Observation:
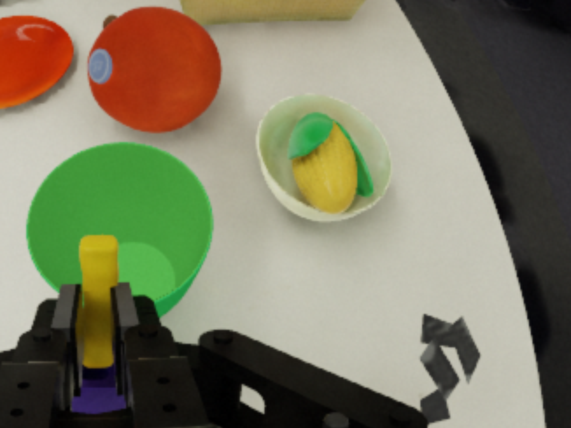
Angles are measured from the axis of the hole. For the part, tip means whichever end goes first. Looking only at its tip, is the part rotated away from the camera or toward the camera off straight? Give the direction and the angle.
Toward the camera, 4.3°

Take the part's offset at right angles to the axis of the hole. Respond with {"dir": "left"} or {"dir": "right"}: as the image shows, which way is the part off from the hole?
{"dir": "right"}

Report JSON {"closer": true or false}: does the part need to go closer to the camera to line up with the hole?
{"closer": true}

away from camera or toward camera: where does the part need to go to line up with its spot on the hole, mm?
toward camera, 1.6 mm

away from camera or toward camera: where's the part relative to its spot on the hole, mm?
away from camera, 1.6 mm
